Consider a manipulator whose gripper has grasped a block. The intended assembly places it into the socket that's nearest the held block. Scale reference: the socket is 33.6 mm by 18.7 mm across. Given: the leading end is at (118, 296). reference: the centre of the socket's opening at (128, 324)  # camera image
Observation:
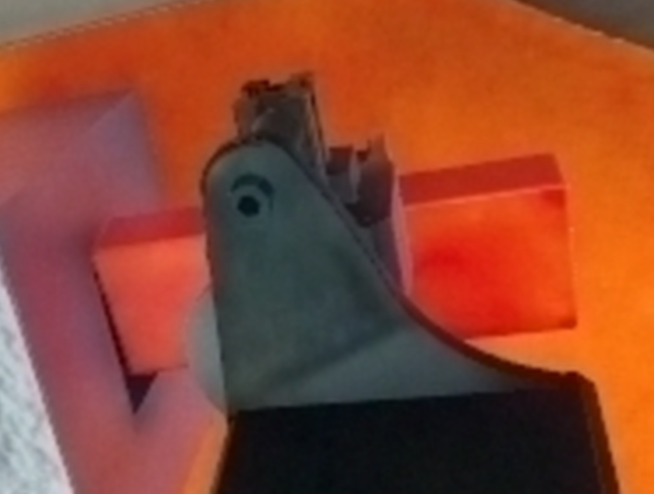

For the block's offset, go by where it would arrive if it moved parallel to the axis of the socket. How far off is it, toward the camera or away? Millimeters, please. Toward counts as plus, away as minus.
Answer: +5.7 mm
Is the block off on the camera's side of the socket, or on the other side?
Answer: the camera's side
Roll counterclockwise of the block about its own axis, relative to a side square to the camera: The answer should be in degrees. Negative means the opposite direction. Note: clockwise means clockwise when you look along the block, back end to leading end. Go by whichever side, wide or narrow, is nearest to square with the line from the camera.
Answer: 28
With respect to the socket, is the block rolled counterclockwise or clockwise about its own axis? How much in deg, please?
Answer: counterclockwise, 5°
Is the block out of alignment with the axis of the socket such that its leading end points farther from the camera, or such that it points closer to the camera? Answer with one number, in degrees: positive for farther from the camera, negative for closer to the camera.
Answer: -1
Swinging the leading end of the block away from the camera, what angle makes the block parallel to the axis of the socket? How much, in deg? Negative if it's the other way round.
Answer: 1
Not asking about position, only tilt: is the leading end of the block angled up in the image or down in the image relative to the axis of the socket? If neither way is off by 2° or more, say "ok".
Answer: ok
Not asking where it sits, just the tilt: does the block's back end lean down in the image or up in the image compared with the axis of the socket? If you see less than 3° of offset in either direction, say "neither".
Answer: neither
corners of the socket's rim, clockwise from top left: (121, 233), (158, 371), (134, 417), (92, 270)
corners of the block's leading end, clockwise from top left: (107, 216), (145, 337), (129, 376), (87, 250)
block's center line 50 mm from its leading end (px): (364, 265)
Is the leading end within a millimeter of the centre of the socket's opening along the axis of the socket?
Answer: yes
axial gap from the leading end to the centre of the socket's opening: 0.0007 m
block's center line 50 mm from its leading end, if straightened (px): (364, 269)
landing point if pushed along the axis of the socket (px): (114, 297)
